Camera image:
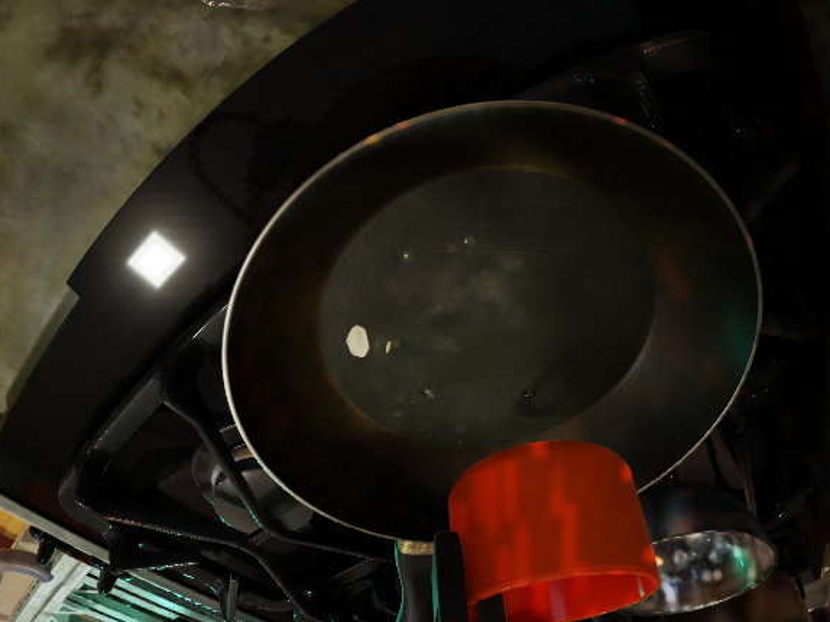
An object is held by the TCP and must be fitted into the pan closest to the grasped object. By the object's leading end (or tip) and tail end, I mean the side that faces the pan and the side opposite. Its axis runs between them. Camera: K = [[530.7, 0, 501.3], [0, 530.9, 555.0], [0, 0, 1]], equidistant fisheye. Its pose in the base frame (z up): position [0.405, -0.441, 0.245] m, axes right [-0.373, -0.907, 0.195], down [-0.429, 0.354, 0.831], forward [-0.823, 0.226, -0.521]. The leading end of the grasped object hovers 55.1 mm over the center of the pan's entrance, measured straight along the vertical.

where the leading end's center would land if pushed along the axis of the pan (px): (500, 363)

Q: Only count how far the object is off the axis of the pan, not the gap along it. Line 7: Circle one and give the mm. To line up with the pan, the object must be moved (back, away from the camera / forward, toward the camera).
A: Back, away from the camera, 11.0 mm

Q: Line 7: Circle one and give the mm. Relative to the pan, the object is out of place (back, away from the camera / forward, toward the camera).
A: Forward, toward the camera, 11.0 mm

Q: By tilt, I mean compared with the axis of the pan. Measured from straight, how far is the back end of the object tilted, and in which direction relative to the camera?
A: 12.0°, away from the camera

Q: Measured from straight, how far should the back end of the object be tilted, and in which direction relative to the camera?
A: 12.0°, toward the camera

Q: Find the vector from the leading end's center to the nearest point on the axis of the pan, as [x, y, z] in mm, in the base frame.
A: [-11.0, 1.2, 0.0]
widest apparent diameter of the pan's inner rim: 532 px
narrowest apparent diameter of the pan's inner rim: 424 px
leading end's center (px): (538, 482)
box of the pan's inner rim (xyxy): [228, 108, 753, 542]
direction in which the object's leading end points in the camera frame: [-0.14, -0.94, 0.32]

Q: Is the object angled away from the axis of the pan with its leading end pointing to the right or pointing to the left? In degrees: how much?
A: right, 6.3 deg

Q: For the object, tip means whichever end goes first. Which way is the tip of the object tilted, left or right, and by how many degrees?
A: Right, 6.3 degrees
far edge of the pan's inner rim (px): (553, 527)
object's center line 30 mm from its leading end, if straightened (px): (566, 573)
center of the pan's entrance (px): (508, 385)

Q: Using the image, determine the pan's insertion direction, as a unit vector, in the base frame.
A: [0.00, 0.00, -1.00]
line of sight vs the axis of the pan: 41.1 deg

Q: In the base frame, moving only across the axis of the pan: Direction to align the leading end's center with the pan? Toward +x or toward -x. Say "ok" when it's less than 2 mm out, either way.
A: -x
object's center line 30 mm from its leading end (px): (556, 585)
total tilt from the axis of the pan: 13.5 deg
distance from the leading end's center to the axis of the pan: 11.0 mm
